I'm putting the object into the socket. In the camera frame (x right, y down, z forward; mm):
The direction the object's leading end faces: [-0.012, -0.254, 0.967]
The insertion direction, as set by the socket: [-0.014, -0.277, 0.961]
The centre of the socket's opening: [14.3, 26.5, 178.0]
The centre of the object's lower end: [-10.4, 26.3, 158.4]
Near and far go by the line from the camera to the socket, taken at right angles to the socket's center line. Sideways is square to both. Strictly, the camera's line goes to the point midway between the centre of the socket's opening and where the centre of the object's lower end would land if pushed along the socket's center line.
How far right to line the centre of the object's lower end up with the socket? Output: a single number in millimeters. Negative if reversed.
24.5

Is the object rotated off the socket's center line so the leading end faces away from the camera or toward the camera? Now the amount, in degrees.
1.4 degrees away

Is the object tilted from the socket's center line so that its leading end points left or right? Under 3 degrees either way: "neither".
neither

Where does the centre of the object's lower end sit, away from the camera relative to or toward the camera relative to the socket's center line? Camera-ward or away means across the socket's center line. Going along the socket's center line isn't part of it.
Toward
